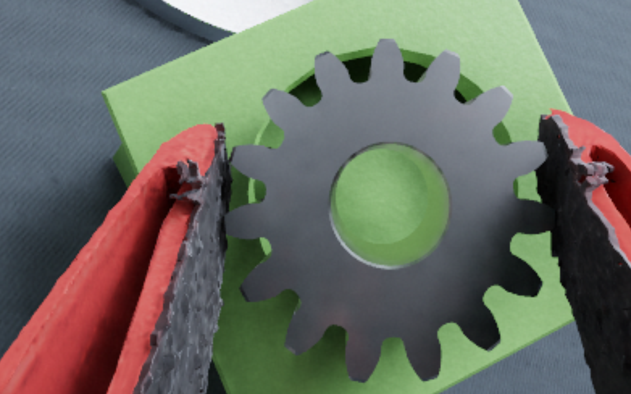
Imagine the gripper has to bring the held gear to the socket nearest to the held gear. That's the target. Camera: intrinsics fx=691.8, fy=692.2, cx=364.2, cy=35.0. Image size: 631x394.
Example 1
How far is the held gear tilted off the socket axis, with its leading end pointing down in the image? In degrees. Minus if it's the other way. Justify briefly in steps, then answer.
Leading end at [381, 195]
20 mm back along its center line: [388, 201]
If it were straight, that would be at [400, 209]
The difference has a component of 7.3 px up in the image
At about 7.67 px/mm, that's 7.3 / 7.67 = 1.0 mm
Its tail end leans asin(1.0 / 20) = 3° that way, so its leading end points down in the image
Answer: 3
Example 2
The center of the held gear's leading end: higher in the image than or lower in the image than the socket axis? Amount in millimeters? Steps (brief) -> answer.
Leading end at [381, 195], socket at [385, 181]
Gap along the axis ≈ 7.7 mm
Pushed straight in, it lands at [376, 191]
Its miss has a component of 10.3 px down in the image
Scale that way ≈ 5.89 px/mm
Offset = 10.3 / 5.89 = 1.7 mm
Answer: 1.7 mm lower
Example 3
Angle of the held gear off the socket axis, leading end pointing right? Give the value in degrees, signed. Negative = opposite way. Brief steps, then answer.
Leading end at [381, 195]
20 mm back along its center line: [388, 201]
If it were straight, that would be at [400, 209]
The difference has a component of 11.8 px left
At about 7.42 px/mm, that's 11.8 / 7.42 = 1.6 mm
Its tail end leans asin(1.6 / 20) = 5° that way, so its leading end points right
Answer: 5
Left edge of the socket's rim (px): [247, 182]
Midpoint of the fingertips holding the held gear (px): [380, 128]
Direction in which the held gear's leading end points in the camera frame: [-0.02, 0.19, 0.98]
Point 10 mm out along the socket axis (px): [393, 185]
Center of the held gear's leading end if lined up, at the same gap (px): [391, 184]
